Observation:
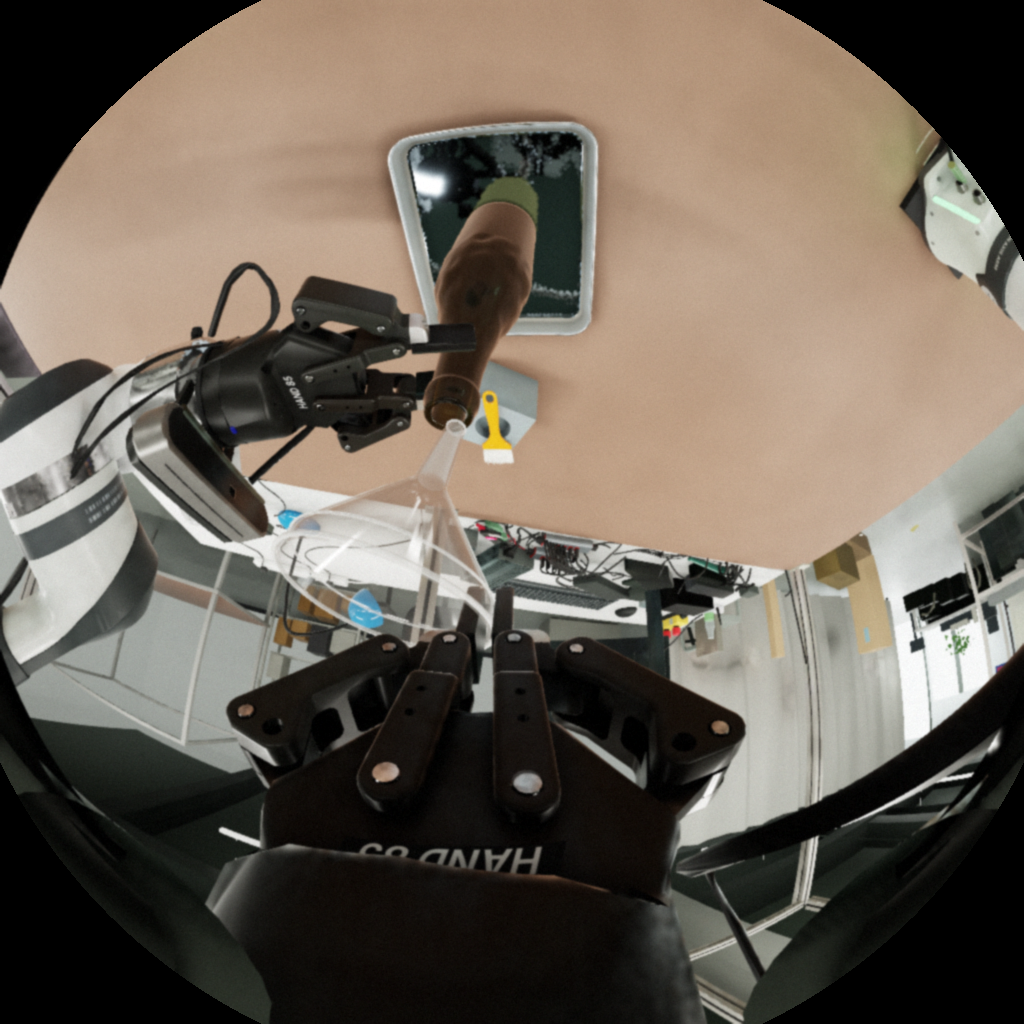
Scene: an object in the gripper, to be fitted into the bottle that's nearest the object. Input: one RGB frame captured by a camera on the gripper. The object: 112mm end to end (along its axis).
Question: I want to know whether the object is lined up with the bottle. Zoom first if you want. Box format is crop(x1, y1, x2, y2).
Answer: crop(390, 380, 500, 490)
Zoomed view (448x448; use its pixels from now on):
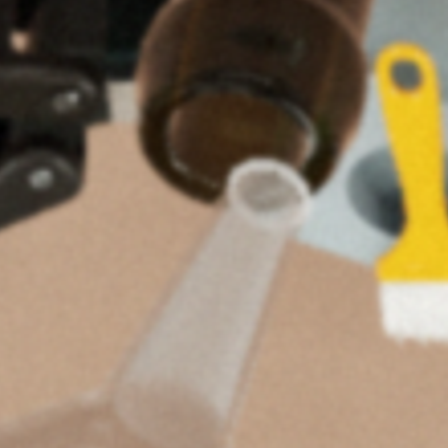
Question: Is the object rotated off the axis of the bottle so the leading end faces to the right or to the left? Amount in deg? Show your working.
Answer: Leading end at (270, 191)
30 mm back along its center line: (199, 341)
If it were straight, that would be at (233, 365)
The difference has a component of 38.9 px to the left
At about 7.85 px/mm, that's 38.9 / 7.85 = 5.0 mm
Its back end leans asin(5.0 / 30) = 10° that way, so its leading end points to the right
So: Right, 10 degrees
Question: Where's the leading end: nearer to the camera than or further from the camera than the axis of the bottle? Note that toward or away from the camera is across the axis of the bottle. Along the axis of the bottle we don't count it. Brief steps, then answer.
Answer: Leading end at (270, 191), bottle at (236, 146)
Gap along the axis ≈ 4.0 mm
Pushed straight in, it lands at (275, 170)
Its miss has a component of 14.5 px further from the camera
Scale that way ≈ 4.78 px/mm
Offset = 14.5 / 4.78 = 3.0 mm
So: Further
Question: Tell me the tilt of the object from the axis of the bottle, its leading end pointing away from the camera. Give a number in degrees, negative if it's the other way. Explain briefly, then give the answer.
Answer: If it were straight, the object would be seen about 49° from end-on
It's seen about 44° from end-on
Its back end leans 49 - 44 = 5° nearer to the camera, so its leading end points further from the camera
So: 5
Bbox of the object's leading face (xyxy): [228, 156, 313, 225]
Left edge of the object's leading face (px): (229, 177)
